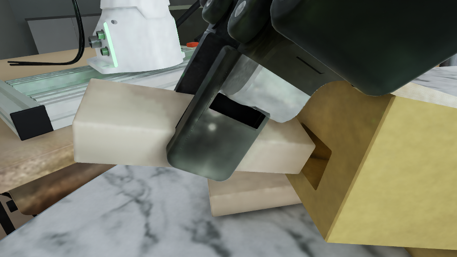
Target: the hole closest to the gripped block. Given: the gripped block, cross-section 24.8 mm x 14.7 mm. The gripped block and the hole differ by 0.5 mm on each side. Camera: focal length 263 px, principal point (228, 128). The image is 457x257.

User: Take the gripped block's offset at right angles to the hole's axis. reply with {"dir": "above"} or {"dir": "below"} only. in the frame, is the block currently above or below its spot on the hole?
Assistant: {"dir": "above"}
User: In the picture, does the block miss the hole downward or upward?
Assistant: It misses upward in the picture.
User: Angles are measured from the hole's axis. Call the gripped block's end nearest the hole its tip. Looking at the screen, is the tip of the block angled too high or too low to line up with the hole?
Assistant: Too high
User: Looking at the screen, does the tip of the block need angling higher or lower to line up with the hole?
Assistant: Lower
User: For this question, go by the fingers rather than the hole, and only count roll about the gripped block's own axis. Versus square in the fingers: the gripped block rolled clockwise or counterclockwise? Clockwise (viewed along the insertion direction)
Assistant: Clockwise
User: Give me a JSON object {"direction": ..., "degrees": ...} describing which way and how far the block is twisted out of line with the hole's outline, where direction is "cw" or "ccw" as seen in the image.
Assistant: {"direction": "cw", "degrees": 12.9}
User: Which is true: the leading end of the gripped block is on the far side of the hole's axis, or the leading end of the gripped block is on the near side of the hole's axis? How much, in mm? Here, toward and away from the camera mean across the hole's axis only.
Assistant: Far side, 6.8 mm
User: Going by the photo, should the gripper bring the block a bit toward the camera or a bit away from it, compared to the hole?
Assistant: A bit toward the camera, 6.8 mm.
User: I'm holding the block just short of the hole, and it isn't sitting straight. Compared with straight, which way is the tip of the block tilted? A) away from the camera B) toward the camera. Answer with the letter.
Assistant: A
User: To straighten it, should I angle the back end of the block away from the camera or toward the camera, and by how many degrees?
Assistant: Away from the camera, 7.3 degrees
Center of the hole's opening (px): (307, 153)
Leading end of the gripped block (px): (294, 139)
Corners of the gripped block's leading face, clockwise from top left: (289, 107), (317, 146), (299, 175), (276, 134)
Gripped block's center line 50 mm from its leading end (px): (167, 126)
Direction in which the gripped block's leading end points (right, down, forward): [0.94, 0.10, 0.34]
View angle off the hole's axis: 60.4°
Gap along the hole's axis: 2.8 mm
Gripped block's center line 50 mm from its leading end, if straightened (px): (167, 120)
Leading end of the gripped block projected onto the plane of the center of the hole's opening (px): (300, 140)
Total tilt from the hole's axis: 7.7°
